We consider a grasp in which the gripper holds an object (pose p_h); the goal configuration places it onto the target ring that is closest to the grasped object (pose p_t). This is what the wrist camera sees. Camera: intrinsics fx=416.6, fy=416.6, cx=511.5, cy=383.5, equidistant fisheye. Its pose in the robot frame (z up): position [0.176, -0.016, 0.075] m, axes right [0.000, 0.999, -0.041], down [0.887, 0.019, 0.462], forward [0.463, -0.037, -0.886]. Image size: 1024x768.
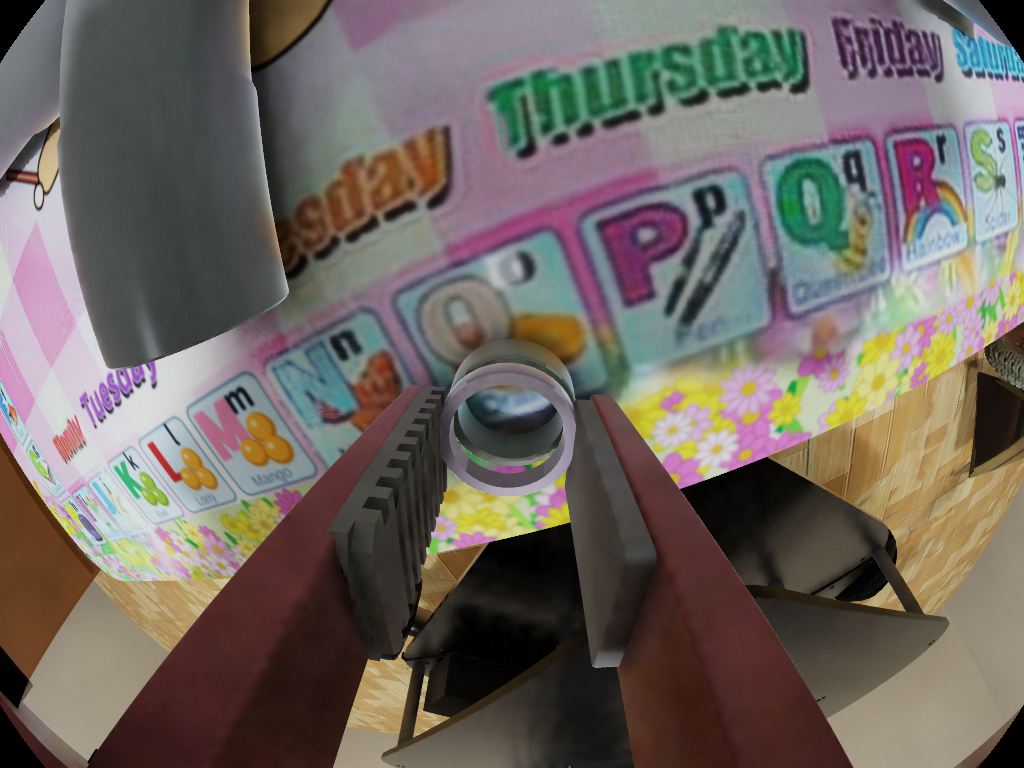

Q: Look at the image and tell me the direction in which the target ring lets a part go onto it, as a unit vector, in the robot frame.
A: [0.00, 0.00, -1.00]

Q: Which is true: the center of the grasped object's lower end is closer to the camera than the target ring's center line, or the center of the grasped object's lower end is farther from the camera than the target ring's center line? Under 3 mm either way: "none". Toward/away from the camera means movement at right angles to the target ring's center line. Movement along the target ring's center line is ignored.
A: none

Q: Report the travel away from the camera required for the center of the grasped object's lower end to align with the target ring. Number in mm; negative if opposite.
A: +0.3

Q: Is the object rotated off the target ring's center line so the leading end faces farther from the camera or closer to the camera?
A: Farther

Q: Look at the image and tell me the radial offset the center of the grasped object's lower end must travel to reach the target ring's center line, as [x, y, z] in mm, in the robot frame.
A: [0.3, 0.3, 0.0]
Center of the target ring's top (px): [511, 416]
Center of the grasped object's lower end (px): [508, 426]
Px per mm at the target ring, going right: 5.4
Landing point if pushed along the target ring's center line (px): [509, 414]
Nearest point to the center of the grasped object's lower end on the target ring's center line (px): [510, 428]
